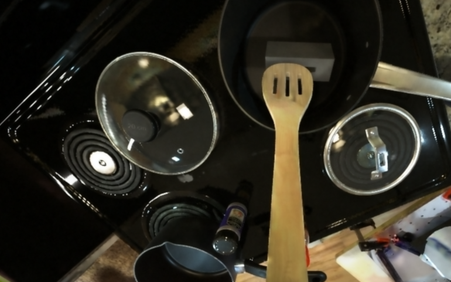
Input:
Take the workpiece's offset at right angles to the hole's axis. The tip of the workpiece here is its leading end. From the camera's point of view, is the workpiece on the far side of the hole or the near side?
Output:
The near side
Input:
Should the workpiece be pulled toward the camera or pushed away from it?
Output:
pushed
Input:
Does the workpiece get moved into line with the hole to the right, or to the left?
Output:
right
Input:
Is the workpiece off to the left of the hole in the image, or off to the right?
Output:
It's off to the left.
